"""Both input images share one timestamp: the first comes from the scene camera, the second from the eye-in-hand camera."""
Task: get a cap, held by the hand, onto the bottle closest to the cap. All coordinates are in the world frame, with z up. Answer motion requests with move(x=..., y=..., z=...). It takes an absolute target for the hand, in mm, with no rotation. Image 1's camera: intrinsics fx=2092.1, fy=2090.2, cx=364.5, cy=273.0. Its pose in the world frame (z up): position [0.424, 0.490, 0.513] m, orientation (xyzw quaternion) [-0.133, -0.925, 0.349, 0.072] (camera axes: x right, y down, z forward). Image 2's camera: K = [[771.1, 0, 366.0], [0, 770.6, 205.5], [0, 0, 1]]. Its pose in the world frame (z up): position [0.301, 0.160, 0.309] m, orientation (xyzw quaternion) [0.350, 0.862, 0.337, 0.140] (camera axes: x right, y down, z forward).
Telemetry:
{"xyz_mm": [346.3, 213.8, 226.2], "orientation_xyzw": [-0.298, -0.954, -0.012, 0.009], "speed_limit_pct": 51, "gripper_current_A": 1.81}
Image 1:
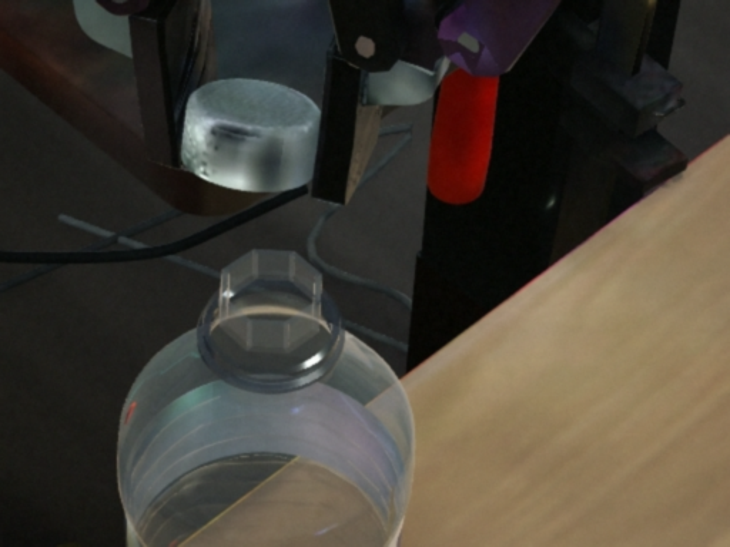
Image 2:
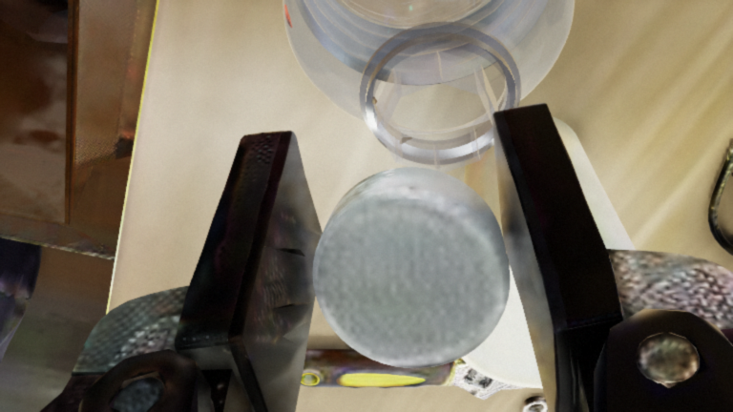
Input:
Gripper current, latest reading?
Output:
1.81 A
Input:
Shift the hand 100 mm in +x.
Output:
move(x=446.3, y=213.8, z=226.2)
